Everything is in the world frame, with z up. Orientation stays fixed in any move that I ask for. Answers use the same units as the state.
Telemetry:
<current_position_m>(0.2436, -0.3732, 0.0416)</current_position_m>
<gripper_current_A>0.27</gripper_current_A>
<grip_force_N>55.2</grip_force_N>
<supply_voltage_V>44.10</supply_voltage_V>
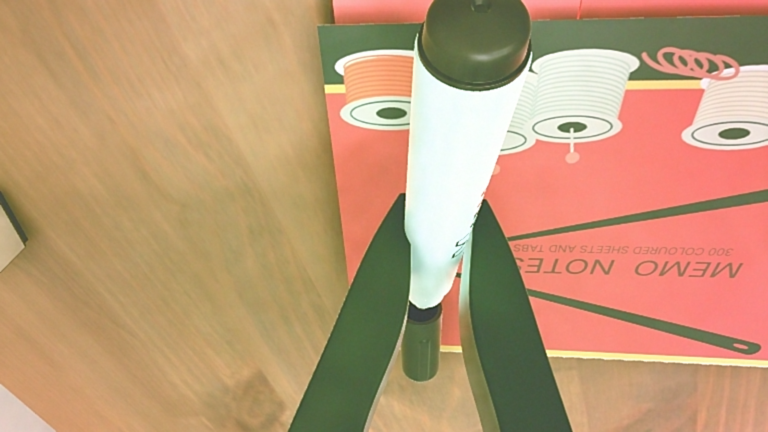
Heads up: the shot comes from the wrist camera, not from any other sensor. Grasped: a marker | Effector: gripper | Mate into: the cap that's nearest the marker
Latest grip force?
55.2 N
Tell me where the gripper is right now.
(0.2436, -0.3732, 0.0416)
